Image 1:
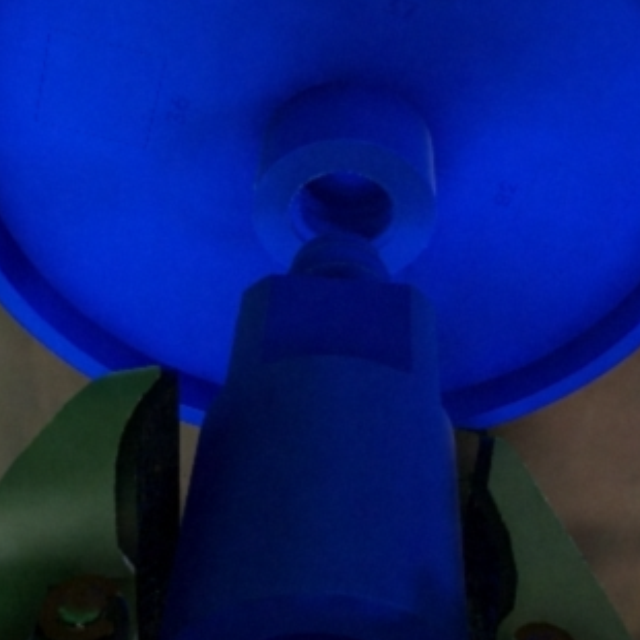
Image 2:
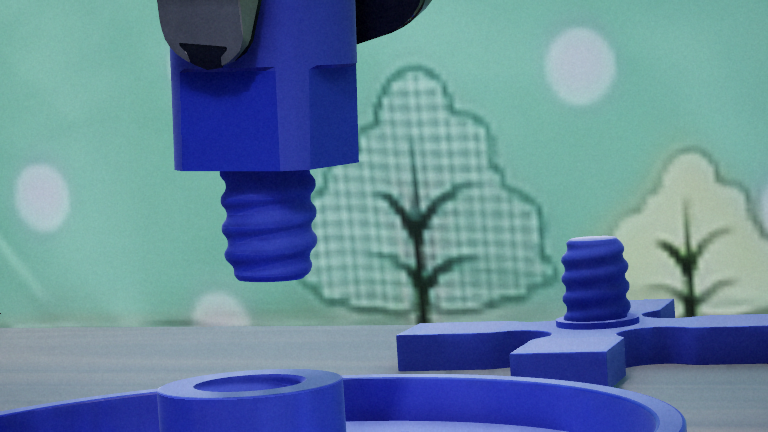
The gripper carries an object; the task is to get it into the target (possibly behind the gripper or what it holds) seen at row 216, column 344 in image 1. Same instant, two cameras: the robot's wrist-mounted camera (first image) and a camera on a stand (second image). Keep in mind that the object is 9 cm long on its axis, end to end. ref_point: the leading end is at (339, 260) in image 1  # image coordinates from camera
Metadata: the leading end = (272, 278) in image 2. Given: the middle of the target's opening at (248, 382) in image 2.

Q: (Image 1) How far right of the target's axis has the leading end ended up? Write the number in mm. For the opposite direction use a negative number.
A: -1
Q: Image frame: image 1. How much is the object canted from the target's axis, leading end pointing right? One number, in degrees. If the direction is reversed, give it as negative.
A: 0
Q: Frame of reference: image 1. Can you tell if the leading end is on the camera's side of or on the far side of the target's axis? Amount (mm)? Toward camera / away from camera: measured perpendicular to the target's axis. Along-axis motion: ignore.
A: Camera's side, 8 mm
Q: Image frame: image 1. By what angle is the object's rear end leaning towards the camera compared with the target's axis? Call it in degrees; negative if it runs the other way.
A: 2
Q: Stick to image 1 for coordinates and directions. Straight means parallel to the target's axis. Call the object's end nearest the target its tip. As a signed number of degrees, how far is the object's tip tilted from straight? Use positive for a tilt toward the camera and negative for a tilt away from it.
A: -2°
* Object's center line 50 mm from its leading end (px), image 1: (327, 449)
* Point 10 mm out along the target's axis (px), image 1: (342, 244)
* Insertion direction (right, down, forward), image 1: [-0.04, -0.56, 0.83]
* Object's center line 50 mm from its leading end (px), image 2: (265, 62)
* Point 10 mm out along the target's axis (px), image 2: (245, 340)
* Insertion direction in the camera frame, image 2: [0.06, 1.00, 0.08]
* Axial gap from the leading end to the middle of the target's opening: 24 mm
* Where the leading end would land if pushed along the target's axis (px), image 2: (279, 382)
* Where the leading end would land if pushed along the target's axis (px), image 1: (343, 190)
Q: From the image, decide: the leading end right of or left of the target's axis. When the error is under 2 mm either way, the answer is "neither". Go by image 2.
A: Right
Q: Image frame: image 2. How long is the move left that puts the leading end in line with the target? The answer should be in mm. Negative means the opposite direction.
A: 7
